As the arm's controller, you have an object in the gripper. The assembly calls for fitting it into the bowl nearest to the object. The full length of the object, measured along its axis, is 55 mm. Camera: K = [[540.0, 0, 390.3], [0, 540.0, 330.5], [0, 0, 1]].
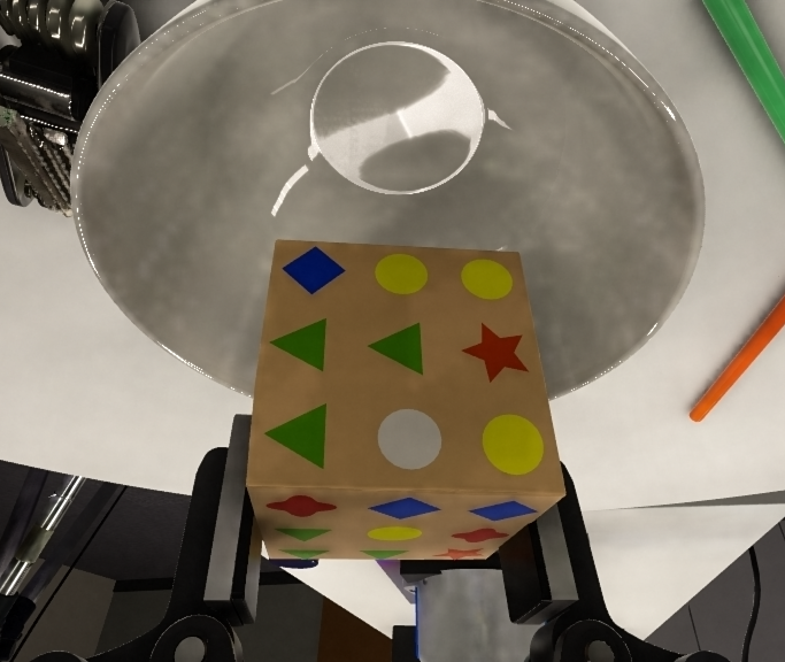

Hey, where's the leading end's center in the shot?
[388, 313]

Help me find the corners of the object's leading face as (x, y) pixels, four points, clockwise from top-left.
[274, 235], [519, 247], [468, 368], [289, 363]

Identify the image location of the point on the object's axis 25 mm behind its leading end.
[390, 400]

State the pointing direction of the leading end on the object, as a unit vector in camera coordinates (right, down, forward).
[-0.02, -0.83, 0.56]

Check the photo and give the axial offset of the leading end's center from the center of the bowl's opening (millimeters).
6.4

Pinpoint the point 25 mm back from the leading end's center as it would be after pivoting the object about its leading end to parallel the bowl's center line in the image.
[383, 398]

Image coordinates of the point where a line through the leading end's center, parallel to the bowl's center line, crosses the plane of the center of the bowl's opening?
[389, 294]

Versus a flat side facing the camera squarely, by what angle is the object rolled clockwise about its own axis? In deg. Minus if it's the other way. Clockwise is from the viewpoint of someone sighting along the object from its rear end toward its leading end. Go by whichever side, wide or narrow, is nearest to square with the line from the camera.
6

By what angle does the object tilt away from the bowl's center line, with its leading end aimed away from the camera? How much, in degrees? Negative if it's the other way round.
-2

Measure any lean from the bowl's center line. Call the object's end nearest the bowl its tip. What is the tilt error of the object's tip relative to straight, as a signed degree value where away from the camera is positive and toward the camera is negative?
-2°

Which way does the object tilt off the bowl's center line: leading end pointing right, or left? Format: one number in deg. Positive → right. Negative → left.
-4

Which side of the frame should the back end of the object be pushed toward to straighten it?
Left
